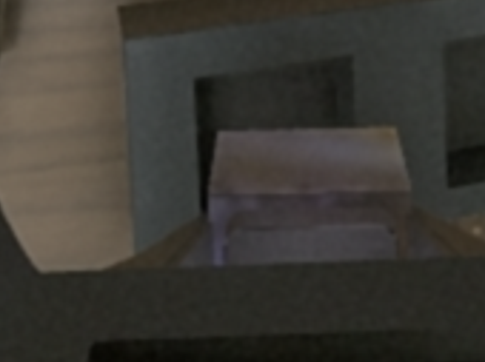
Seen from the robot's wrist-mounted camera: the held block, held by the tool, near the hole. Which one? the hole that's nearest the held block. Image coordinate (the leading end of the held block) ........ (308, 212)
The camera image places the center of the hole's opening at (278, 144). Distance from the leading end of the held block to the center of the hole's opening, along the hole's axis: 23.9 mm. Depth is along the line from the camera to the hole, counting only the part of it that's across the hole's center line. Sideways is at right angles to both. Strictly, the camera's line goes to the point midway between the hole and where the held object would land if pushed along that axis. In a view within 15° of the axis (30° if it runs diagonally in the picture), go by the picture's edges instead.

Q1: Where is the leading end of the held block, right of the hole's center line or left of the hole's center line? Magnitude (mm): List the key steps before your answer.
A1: Leading end at (308, 212), hole at (278, 144)
Gap along the axis ≈ 23.9 mm
Pushed straight in, it lands at (277, 146)
Its miss has a component of 1.1 px left
Scale that way ≈ 4.95 px/mm
Offset = 1.1 / 4.95 = 0.2 mm
So: 0.2 mm left
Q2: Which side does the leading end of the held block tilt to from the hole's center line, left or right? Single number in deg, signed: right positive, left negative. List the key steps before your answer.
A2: Leading end at (308, 212)
10 mm back along its center line: (310, 249)
If it were straight, that would be at (324, 246)
The difference has a component of 13.8 px left
At about 6.09 px/mm, that's 13.8 / 6.09 = 2.3 mm
Its back end leans asin(2.3 / 10) = 13° that way, so its leading end points right
So: +13
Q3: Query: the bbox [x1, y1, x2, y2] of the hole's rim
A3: [193, 54, 358, 237]
